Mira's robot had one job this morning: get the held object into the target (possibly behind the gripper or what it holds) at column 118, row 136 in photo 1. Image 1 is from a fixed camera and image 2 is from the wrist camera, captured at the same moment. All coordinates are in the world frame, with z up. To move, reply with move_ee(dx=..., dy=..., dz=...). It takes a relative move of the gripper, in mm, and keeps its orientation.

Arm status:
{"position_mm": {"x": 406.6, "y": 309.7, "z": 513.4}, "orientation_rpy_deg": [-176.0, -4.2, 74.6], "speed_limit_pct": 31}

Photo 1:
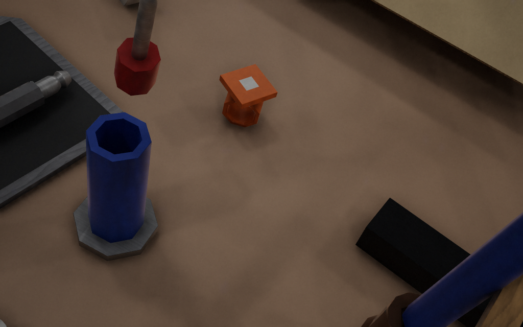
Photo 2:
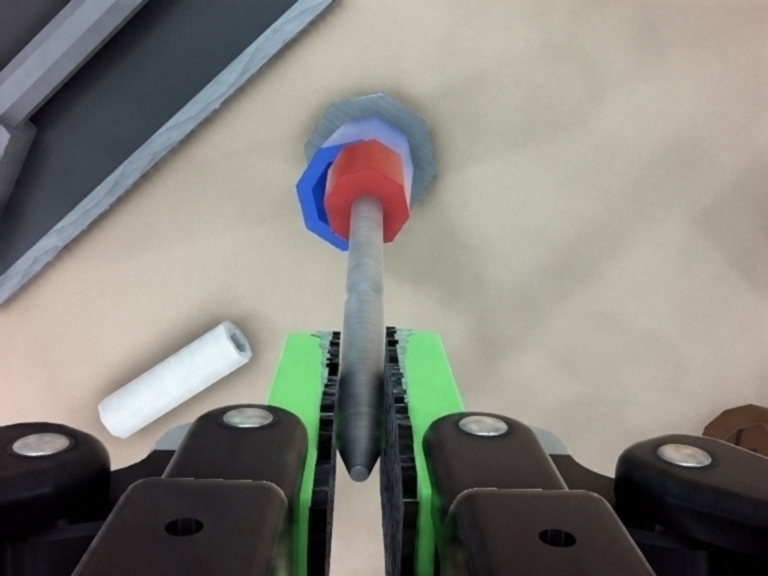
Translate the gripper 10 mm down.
move_ee(dx=0.0, dy=0.0, dz=-10.0)

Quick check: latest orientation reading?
[-176.0, -4.2, 74.6]

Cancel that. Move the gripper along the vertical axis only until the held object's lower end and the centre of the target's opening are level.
move_ee(dx=0.0, dy=0.0, dz=-30.5)
